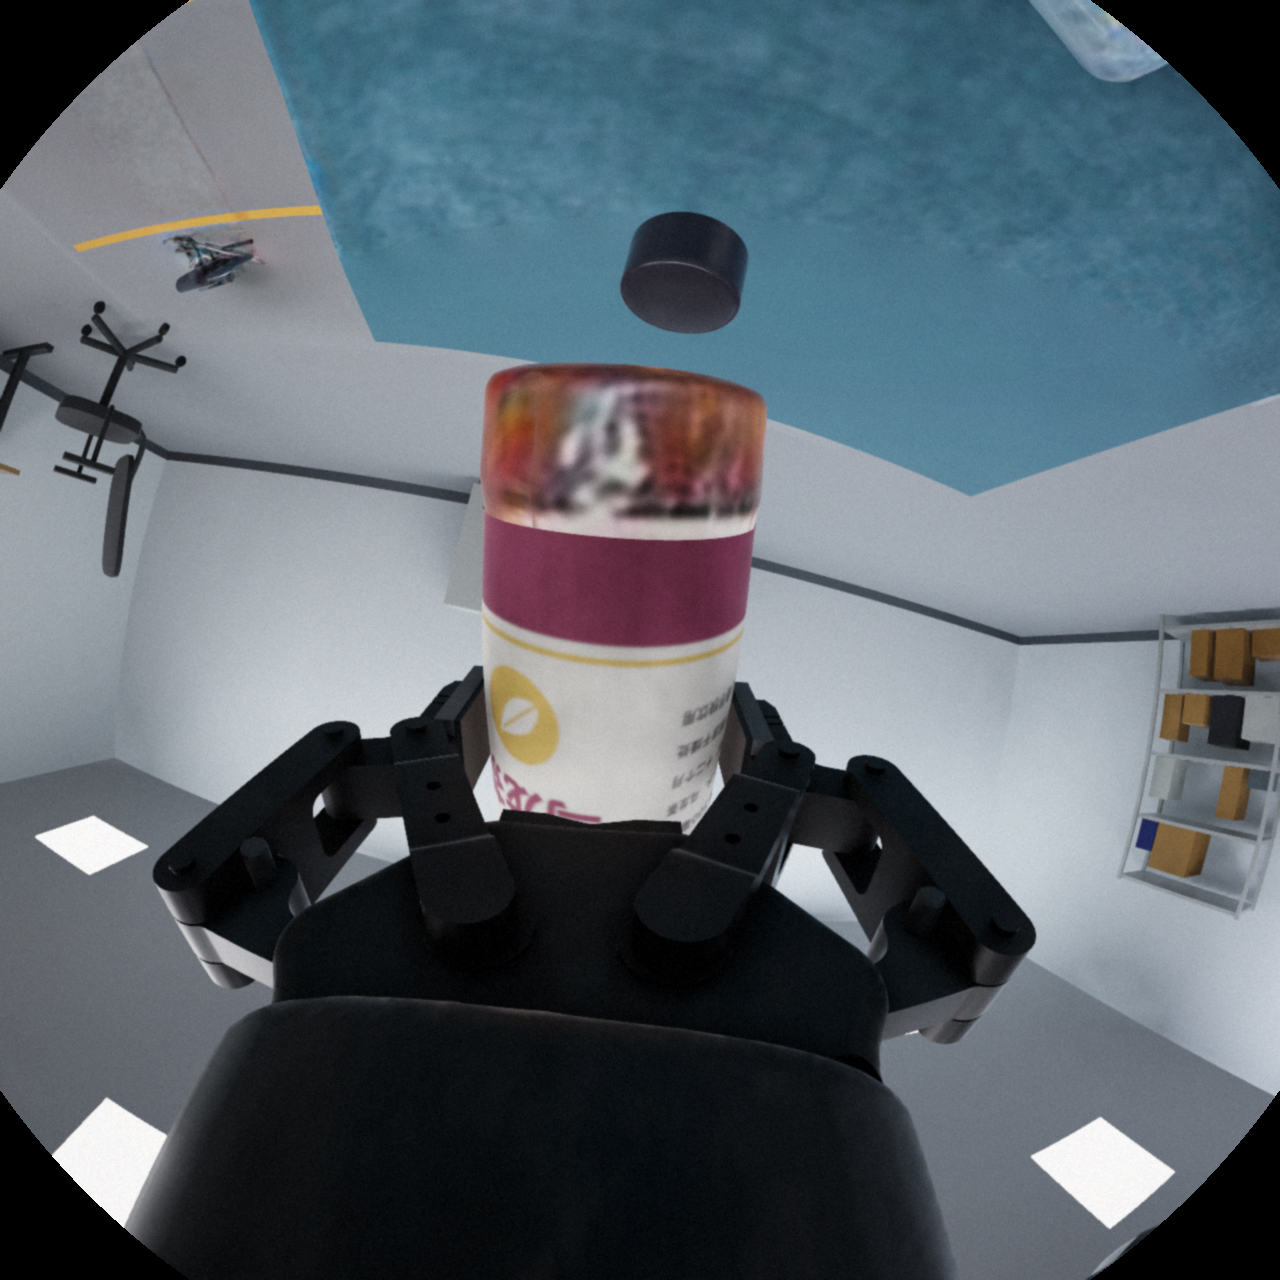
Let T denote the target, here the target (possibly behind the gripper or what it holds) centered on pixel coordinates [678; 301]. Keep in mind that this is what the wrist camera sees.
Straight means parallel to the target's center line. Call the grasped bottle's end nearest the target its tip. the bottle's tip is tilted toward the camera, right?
yes
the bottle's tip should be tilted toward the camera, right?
no
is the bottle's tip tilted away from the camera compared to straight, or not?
no
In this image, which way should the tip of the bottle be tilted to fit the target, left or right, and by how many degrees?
Right, 9 degrees
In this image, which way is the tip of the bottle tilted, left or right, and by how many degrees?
Left, 9 degrees
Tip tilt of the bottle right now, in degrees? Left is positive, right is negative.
+9°
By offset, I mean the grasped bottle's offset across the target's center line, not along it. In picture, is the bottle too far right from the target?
No
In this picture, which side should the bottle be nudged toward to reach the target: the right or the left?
It should be nudged toward the right.
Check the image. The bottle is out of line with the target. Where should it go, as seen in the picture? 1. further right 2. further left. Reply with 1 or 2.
1
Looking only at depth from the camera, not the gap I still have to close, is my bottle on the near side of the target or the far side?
It's on the near side.
